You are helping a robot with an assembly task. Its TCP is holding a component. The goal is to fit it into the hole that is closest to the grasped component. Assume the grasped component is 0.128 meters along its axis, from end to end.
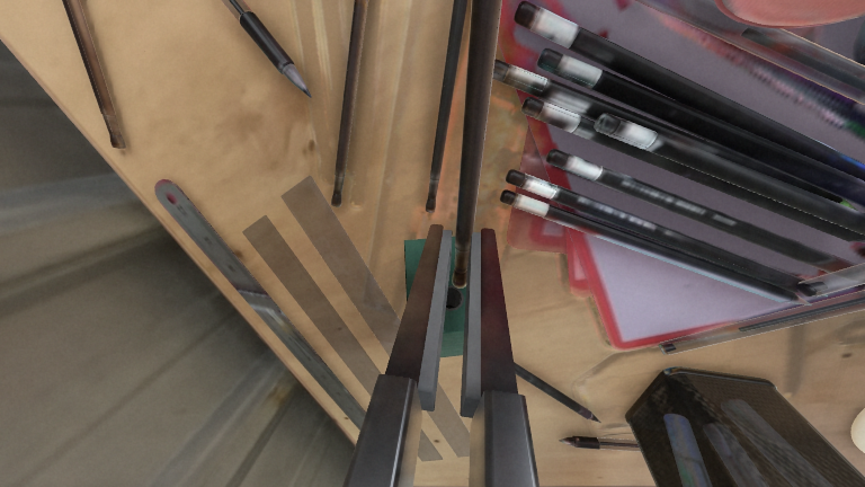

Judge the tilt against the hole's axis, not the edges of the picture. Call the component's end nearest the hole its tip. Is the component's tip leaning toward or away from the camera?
It's leaning toward the camera.

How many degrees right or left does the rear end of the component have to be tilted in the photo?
2° right.

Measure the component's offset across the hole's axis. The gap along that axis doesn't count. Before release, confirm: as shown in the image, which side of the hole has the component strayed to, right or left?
Right

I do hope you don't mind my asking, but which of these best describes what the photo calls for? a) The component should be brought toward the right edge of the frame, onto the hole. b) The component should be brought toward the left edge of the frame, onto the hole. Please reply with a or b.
b

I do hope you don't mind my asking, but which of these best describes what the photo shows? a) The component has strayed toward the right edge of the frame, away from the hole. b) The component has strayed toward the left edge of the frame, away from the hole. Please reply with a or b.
a

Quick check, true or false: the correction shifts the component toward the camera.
True

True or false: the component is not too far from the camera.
False
